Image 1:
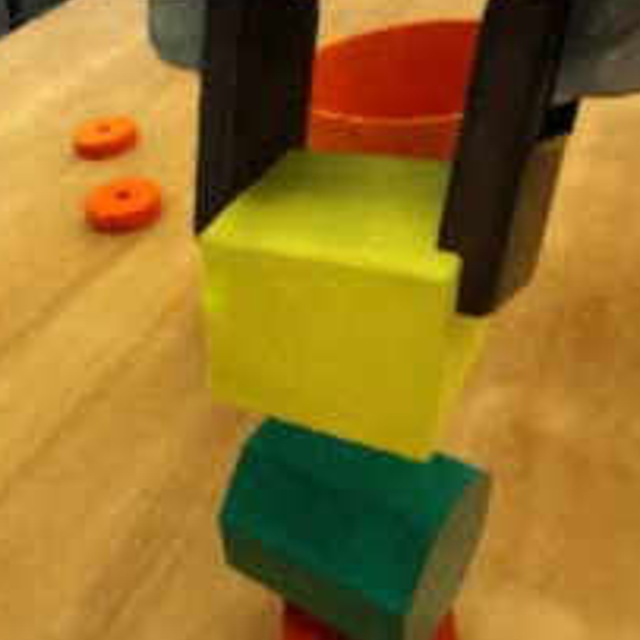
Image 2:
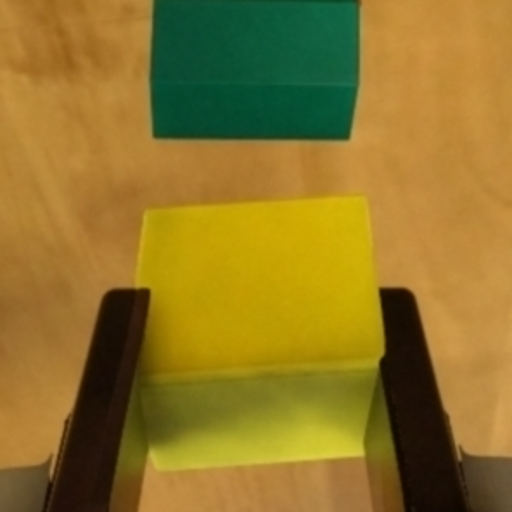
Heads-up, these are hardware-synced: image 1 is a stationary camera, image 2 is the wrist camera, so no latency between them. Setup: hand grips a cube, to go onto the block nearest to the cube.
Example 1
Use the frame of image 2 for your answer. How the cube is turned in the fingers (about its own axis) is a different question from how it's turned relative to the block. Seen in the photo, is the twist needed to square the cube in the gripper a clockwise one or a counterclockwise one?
It's a clockwise twist.
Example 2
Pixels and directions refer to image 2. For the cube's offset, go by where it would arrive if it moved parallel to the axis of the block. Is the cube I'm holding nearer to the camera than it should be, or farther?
It's farther than it should be.
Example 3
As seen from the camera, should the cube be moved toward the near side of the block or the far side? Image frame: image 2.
near
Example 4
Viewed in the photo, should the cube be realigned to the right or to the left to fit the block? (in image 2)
Left
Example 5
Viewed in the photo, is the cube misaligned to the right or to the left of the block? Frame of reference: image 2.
Right
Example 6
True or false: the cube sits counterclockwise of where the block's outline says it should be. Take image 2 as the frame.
True.
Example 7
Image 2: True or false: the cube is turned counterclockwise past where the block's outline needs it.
True
